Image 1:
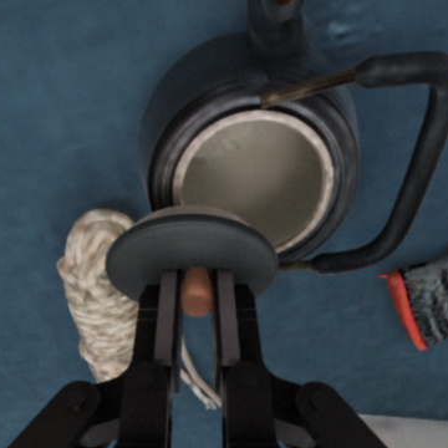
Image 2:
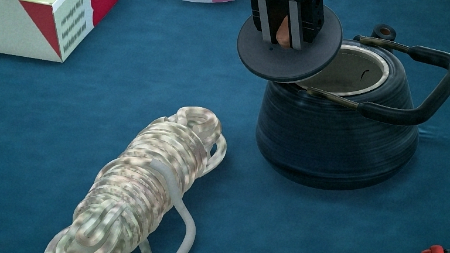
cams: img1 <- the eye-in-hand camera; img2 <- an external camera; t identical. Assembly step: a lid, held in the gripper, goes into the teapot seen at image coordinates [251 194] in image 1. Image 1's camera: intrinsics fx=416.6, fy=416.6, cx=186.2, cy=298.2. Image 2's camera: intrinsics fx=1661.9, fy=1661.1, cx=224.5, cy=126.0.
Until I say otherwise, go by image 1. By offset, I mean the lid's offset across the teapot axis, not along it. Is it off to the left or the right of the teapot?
left

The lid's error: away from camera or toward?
Away from the camera.

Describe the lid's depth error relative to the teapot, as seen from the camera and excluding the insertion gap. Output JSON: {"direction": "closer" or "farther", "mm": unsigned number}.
{"direction": "farther", "mm": 11.7}

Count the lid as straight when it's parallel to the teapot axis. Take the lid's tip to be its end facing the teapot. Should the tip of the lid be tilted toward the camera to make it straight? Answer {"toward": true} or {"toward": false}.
{"toward": false}

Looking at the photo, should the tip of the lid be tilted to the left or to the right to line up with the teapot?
To the left.

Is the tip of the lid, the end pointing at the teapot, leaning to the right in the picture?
Yes
